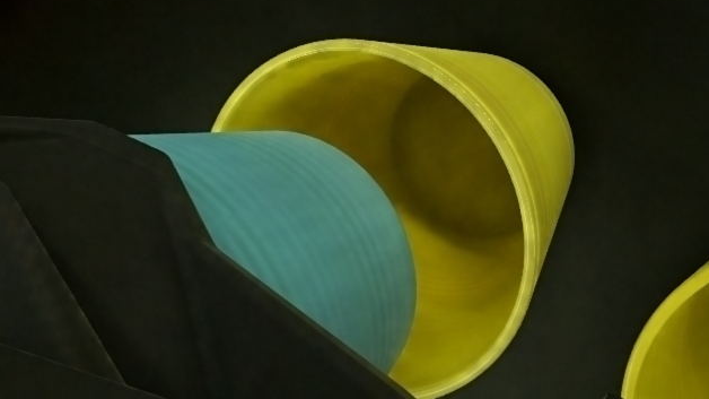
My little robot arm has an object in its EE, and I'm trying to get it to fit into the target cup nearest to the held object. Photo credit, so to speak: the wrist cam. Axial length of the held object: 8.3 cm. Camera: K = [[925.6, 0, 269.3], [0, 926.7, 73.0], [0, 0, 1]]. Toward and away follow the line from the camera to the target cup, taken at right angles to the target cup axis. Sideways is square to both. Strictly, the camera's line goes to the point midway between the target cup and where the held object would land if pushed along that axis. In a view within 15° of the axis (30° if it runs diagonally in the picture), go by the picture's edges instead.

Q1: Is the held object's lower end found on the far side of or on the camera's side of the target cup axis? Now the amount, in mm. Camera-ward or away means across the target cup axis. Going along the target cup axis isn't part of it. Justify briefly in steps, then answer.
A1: Leading end at (291, 265), target cup at (350, 224)
Gap along the axis ≈ 15.0 mm
Pushed straight in, it lands at (326, 244)
Its miss has a component of 30.9 px away from the camera
Scale that way ≈ 4.01 px/mm
Offset = 30.9 / 4.01 = 7.7 mm
=> 7.7 mm to the far side

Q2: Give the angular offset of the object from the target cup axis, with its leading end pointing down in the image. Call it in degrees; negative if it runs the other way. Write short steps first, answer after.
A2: Leading end at (291, 265)
10 mm back along its center line: (265, 280)
If it were straight, that would be at (266, 281)
The difference has a component of 0.8 px up in the image
At about 5.32 px/mm, that's 0.8 / 5.32 = 0.2 mm
Its back end leans asin(0.2 / 10) = 1° that way, so its leading end points down in the image
=> 1
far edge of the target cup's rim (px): (233, 296)
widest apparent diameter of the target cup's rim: 356 px
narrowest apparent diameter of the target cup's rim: 297 px
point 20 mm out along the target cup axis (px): (305, 252)
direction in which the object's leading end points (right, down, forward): [0.52, -0.11, 0.85]
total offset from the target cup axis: 7.8 mm
